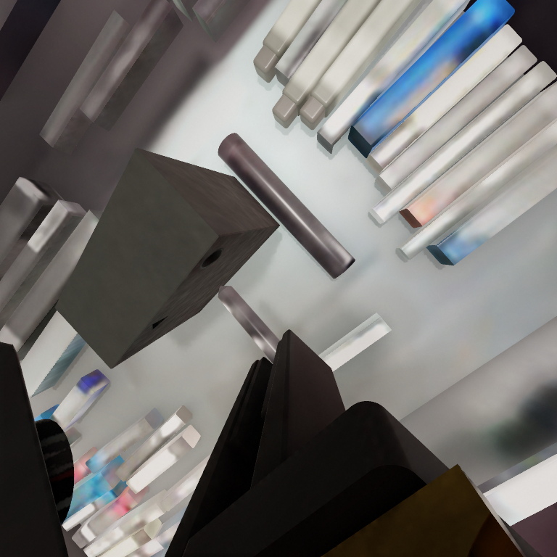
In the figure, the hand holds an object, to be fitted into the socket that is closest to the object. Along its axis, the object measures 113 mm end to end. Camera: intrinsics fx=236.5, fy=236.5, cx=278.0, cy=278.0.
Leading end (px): (220, 286)
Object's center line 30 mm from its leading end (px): (264, 337)
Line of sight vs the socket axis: 75 degrees
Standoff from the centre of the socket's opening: 11.6 mm
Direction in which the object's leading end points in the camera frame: [-0.67, -0.70, 0.24]
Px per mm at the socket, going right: 2.3

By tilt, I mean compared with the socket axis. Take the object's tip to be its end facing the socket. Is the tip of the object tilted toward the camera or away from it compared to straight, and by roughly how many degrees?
Away from the camera, 13°

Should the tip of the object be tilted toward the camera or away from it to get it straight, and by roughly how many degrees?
Toward the camera, 13°
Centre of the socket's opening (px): (211, 258)
